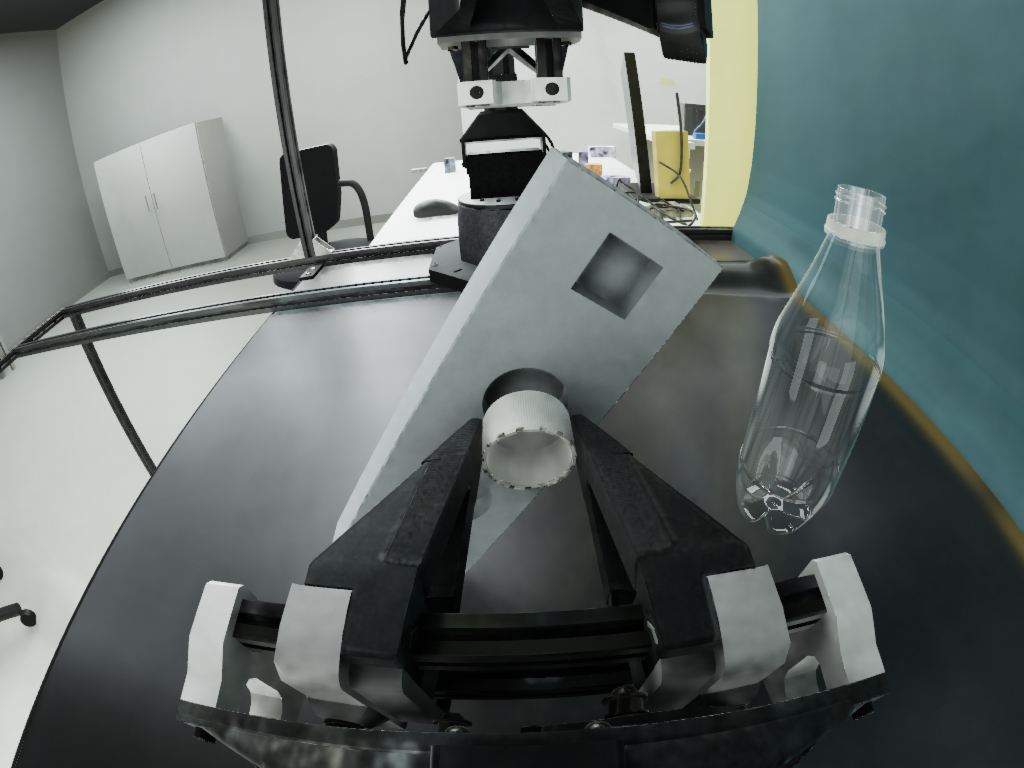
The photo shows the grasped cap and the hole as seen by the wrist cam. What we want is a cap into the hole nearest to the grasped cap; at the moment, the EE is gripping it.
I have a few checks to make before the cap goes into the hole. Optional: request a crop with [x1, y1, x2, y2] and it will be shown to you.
[450, 330, 630, 510]
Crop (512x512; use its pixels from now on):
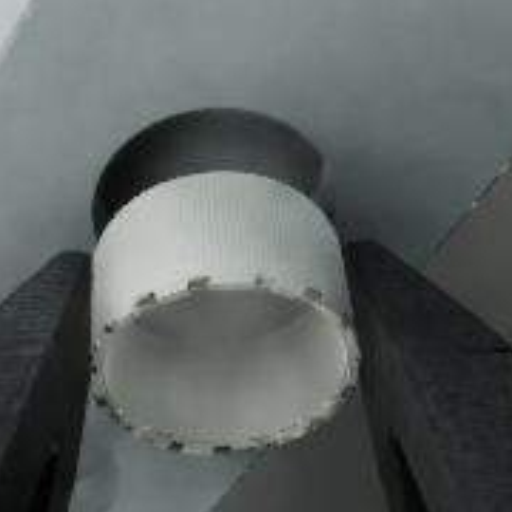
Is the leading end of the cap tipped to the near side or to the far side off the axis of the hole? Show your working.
If it were straight, the cap would be seen about 38° from end-on
It's seen about 46° from end-on
Its tail end leans 46 - 38 = 8° to the far side, so its leading end points to the near side
Answer: Near side
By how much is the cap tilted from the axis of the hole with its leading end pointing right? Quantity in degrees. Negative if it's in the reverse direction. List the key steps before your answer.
Leading end at (216,258)
10 mm back along its center line: (221,319)
If it were straight, that would be at (222,312)
The difference has a component of 2.1 px left
At about 8.7 px/mm, that's 2.1 / 8.7 = 0.2 mm
Its tail end leans asin(0.2 / 10) = 1° that way, so its leading end points right
Answer: 1
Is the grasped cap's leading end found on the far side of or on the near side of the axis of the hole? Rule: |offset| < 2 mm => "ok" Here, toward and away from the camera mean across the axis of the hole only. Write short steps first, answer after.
Leading end at (216,258), hole at (214,211)
Gap along the axis ≈ 9.3 mm
Pushed straight in, it lands at (210,212)
Its miss has a component of 0.4 px to the far side
Scale that way ≈ 6.39 px/mm
Offset = 0.4 / 6.39 = 0.1 mm
Answer: ok
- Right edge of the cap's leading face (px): (338,245)
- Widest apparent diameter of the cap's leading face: 245 px
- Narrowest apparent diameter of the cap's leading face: 171 px
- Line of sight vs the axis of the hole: 37°
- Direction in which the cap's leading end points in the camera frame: [-0.04, -0.66, 0.75]
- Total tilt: 7°
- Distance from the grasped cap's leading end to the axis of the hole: 0.5 mm
